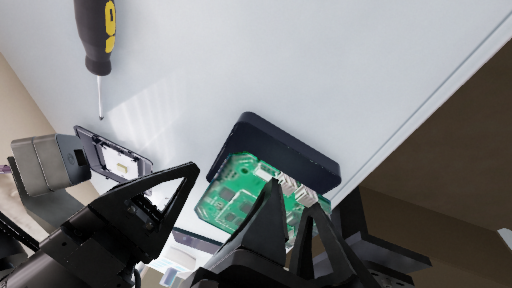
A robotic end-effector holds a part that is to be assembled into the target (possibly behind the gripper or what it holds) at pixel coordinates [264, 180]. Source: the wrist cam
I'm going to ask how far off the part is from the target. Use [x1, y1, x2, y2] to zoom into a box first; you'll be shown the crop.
[170, 20, 410, 260]
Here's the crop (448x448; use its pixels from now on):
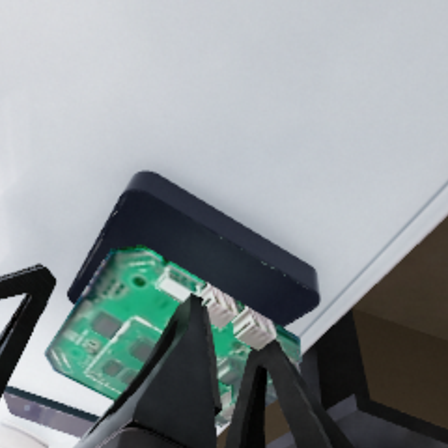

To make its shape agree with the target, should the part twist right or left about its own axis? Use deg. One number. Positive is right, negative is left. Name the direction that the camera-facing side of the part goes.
-1

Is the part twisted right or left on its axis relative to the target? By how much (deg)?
1° right

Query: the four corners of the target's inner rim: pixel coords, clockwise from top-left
(130, 184), (326, 299), (205, 373), (65, 299)

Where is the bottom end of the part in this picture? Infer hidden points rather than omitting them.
(163, 354)

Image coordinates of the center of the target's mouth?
(176, 299)

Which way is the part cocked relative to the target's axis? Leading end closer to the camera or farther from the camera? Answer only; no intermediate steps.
farther

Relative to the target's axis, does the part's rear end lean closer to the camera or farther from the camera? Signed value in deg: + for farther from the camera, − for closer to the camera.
-11

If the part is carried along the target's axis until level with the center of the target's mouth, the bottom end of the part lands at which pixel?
(176, 307)

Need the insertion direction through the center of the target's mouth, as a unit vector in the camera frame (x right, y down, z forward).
[0.25, -0.63, 0.74]

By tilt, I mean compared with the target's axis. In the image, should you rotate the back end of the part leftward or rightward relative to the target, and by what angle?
Leftward, 4°

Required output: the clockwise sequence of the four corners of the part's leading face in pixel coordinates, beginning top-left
(121, 232), (317, 347), (191, 437), (38, 360)

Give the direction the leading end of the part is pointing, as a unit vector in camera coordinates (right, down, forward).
[0.15, -0.50, 0.85]

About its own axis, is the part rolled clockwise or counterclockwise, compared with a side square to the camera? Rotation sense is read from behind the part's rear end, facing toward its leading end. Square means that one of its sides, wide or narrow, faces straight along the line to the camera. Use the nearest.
clockwise

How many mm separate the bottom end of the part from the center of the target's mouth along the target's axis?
30 mm

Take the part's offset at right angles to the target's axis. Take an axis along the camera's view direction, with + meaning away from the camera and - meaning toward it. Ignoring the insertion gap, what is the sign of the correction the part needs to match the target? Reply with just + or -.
-

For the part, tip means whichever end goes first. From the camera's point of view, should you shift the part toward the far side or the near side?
The near side
